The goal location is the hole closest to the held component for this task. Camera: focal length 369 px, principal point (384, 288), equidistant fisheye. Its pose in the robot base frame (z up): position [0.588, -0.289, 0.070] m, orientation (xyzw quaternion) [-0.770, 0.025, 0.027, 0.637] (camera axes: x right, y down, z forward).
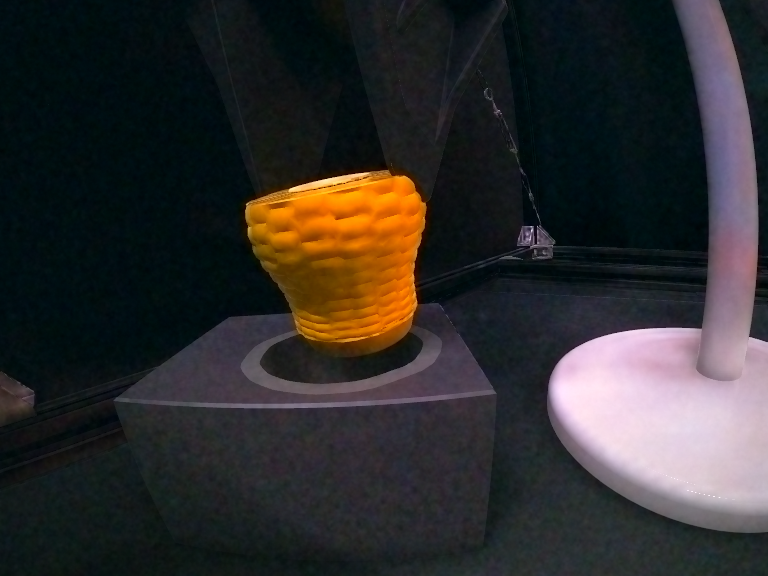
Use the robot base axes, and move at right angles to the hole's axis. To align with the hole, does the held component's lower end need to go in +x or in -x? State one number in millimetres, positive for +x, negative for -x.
-4
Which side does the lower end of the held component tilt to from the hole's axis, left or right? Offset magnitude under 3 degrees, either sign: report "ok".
Right
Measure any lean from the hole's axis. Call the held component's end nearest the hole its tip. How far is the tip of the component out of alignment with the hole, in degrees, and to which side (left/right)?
7 degrees, right
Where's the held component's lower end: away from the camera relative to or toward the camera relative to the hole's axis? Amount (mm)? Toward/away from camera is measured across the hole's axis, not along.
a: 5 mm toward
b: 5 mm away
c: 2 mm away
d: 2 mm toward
b
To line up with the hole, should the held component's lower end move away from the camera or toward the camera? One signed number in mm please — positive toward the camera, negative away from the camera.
+5
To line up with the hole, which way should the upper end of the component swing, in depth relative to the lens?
Away from the lens
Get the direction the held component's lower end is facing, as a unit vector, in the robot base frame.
[0.09, 0.19, -0.98]
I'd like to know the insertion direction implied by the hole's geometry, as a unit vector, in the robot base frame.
[0.00, 0.00, -1.00]
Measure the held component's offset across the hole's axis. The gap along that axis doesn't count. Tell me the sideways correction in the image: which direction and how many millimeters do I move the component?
Left, 5 mm
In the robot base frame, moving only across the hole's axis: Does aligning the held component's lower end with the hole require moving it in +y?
No
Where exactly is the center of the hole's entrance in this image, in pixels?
(340, 348)
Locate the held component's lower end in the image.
(360, 330)
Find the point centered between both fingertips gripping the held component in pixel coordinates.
(337, 206)
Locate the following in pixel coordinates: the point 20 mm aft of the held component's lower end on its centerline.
(343, 251)
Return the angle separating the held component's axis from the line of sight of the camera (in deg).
63
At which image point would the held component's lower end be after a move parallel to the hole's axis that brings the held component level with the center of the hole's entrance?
(361, 340)
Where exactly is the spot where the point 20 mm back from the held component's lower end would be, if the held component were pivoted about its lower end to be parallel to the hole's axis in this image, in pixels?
(353, 247)
